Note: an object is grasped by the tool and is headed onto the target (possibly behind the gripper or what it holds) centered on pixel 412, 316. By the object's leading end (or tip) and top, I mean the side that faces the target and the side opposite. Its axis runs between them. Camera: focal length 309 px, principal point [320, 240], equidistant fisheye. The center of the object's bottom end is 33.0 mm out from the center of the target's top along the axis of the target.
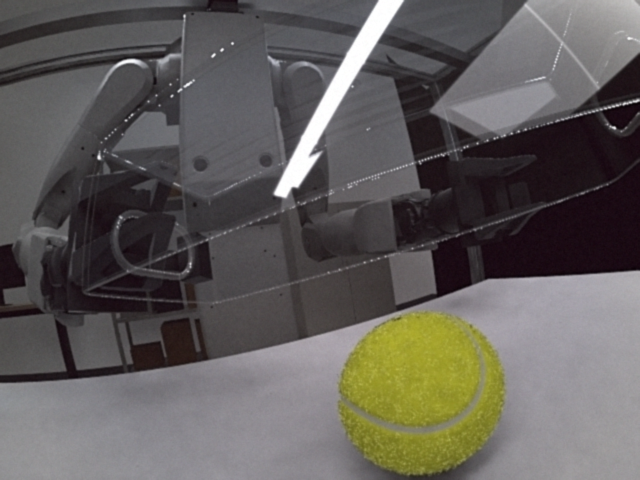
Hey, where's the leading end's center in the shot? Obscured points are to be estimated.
[400, 228]
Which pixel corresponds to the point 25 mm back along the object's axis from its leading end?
[381, 167]
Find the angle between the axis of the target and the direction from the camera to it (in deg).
76 degrees
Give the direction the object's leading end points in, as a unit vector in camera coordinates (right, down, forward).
[0.20, 0.94, -0.28]
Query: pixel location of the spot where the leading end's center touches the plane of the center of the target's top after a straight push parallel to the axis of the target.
[413, 319]
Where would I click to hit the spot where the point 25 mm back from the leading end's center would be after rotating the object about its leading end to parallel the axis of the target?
[387, 161]
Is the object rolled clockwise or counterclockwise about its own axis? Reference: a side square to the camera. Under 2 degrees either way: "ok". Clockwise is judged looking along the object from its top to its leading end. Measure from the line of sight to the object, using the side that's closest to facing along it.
Clockwise
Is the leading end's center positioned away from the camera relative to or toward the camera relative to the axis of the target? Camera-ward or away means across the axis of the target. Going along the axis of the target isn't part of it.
Toward
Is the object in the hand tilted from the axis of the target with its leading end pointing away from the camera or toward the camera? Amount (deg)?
Toward, 12 degrees
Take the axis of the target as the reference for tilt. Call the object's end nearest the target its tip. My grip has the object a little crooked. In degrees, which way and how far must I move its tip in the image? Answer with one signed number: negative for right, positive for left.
6°
